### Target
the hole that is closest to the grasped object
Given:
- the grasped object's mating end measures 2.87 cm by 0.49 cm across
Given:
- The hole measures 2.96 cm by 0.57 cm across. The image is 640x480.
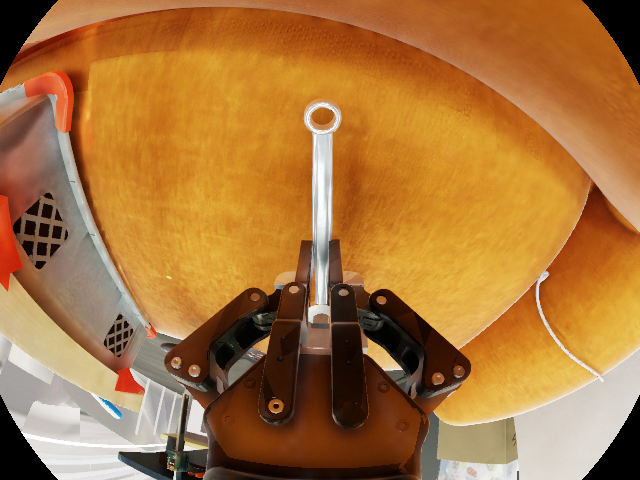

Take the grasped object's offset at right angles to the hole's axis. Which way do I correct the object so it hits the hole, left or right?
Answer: right
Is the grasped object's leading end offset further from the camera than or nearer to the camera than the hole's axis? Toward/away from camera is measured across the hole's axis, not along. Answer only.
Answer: nearer
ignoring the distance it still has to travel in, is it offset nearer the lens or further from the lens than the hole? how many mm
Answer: nearer the lens, 9.3 mm
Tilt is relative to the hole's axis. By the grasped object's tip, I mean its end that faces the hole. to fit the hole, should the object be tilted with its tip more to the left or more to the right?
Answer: right
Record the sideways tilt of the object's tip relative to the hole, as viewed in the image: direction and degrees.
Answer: Left, 1.6°
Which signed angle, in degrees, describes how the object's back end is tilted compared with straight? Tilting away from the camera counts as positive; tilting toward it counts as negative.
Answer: +8.9°
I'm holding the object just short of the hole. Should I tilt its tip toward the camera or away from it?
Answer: Away from the camera.
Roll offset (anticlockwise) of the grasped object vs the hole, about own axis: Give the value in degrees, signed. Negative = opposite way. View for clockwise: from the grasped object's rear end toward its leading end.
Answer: 3.1
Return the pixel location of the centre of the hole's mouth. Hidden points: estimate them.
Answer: [325, 326]
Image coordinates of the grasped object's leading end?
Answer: [321, 321]
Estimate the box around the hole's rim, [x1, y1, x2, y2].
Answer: [310, 323, 341, 328]
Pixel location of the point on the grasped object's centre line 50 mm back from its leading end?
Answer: [321, 281]
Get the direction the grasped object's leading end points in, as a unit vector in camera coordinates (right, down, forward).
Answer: [0.00, 0.81, 0.59]
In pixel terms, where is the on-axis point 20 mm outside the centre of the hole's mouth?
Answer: [325, 317]
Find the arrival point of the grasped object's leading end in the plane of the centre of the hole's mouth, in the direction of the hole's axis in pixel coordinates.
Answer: [322, 334]
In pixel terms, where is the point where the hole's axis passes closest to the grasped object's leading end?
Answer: [325, 312]
